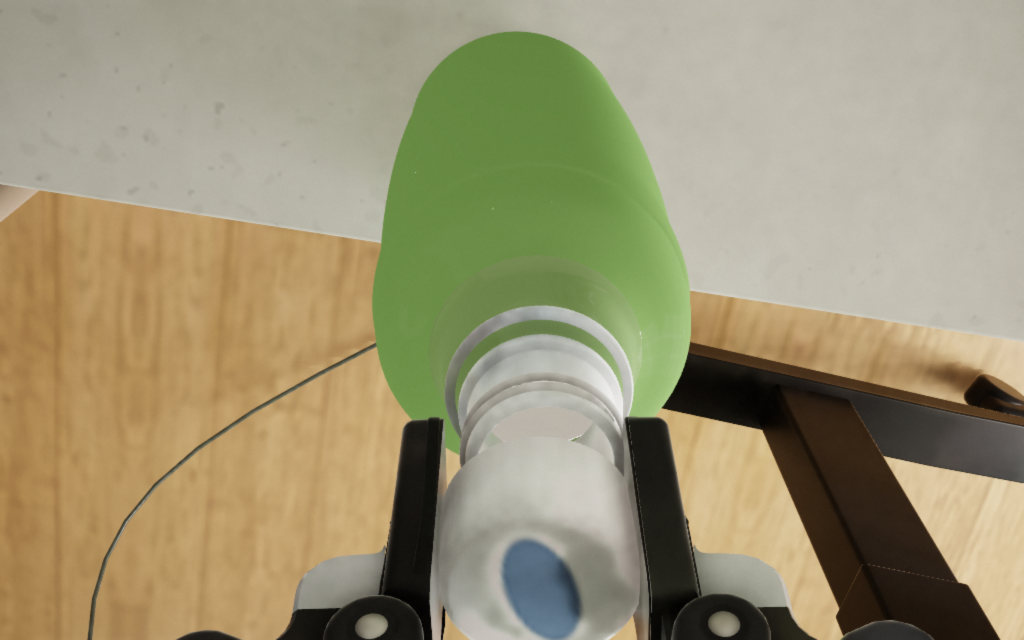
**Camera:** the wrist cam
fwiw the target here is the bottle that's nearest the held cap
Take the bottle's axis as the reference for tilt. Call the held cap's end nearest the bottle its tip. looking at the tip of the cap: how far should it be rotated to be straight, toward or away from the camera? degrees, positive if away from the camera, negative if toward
+5°
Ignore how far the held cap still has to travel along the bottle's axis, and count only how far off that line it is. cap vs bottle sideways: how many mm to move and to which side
1.8 mm, right
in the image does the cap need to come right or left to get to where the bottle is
right
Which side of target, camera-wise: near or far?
Far.
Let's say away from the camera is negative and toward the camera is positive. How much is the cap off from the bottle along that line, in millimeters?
-4.4 mm
